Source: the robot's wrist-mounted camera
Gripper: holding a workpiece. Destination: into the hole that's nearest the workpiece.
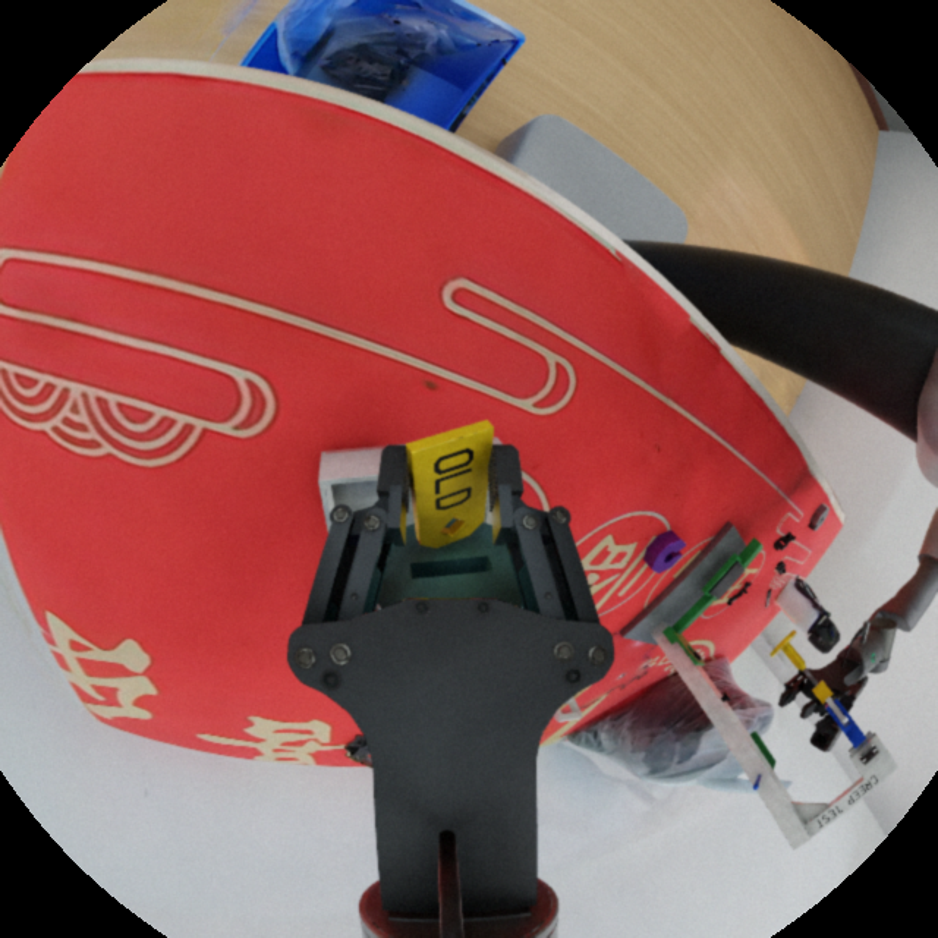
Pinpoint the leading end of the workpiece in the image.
(450, 538)
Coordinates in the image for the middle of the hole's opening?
(451, 567)
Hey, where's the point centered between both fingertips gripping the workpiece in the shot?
(449, 454)
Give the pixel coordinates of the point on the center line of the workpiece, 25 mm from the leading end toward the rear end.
(450, 501)
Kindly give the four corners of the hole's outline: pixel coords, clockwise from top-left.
(409, 563), (488, 555), (493, 570), (411, 578)
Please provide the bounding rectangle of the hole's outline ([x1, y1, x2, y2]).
[409, 555, 493, 578]
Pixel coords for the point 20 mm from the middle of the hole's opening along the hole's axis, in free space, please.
(451, 531)
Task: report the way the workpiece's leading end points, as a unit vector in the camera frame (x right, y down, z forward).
[-0.04, 0.70, 0.71]
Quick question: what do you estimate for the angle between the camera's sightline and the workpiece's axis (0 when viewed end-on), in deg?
34 deg
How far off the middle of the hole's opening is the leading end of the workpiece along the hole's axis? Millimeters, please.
4 mm
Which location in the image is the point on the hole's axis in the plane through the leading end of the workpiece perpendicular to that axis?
(451, 560)
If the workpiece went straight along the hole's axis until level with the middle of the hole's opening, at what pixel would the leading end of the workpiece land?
(450, 545)
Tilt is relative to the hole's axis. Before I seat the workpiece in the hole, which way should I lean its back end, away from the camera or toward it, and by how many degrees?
Away from the camera, by 14 degrees.
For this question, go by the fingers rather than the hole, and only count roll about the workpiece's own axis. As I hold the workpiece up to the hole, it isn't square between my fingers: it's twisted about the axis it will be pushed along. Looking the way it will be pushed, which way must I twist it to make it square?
Clockwise
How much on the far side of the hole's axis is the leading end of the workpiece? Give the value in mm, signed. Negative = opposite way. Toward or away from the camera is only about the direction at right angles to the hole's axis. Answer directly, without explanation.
14
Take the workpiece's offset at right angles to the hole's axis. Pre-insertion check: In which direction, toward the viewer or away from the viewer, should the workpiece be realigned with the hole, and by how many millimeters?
Toward the viewer, 14 mm
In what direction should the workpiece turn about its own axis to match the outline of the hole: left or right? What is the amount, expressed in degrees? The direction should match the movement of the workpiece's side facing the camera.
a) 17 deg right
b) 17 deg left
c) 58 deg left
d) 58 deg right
b
